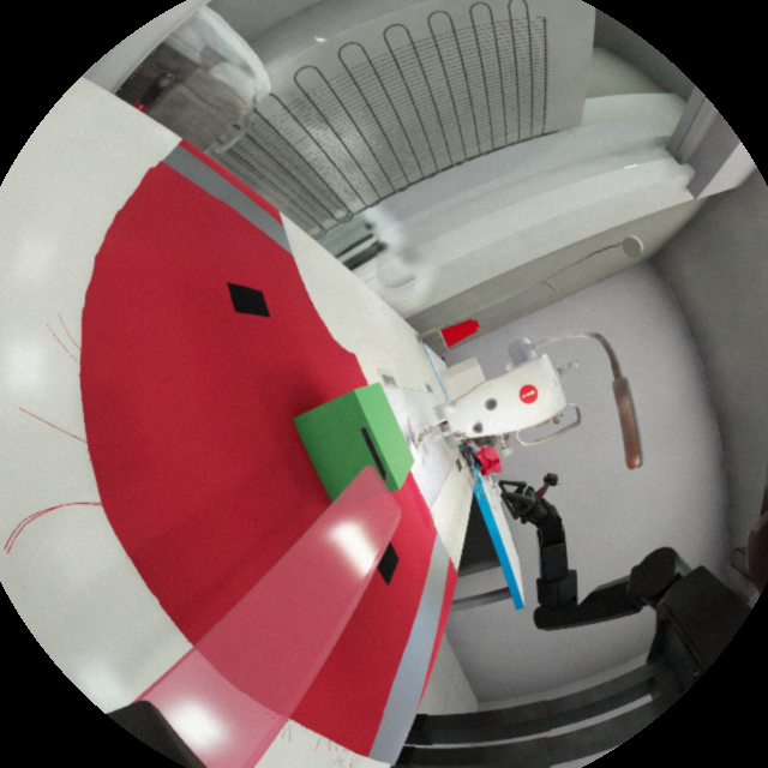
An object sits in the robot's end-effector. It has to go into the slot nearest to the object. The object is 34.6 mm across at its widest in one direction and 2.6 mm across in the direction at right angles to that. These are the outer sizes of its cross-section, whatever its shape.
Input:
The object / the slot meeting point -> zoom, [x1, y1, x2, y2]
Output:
[160, 320, 560, 720]
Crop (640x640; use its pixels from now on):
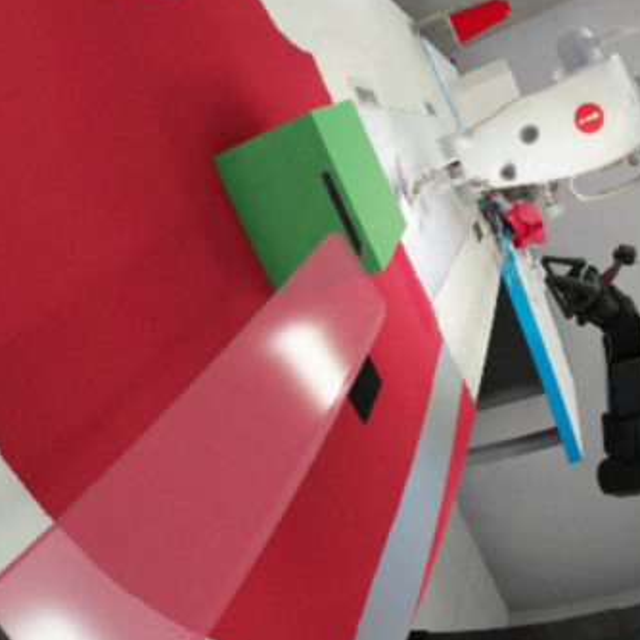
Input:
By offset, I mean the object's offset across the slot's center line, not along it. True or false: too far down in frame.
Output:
True
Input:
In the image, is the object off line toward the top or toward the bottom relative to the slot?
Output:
Toward the bottom
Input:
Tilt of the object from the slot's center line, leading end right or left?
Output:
Right
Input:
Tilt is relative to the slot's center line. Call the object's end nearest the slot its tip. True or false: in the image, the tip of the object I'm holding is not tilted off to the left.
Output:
True
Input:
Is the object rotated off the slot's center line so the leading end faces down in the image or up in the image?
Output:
Up
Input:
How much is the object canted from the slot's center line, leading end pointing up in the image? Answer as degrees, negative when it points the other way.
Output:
+5
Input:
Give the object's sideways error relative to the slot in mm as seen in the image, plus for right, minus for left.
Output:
+15.3 mm
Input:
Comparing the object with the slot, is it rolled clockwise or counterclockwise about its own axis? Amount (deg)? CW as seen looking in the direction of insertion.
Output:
6° counterclockwise
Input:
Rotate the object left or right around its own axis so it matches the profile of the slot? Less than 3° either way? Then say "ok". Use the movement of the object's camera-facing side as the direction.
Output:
Right
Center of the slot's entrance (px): [343, 214]
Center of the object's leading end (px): [362, 271]
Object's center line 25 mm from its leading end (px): [335, 313]
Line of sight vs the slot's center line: 26°
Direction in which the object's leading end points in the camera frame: [0.30, -0.17, 0.94]
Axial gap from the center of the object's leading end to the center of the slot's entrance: 28.5 mm
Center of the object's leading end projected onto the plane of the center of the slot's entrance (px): [381, 240]
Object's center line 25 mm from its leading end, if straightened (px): [338, 308]
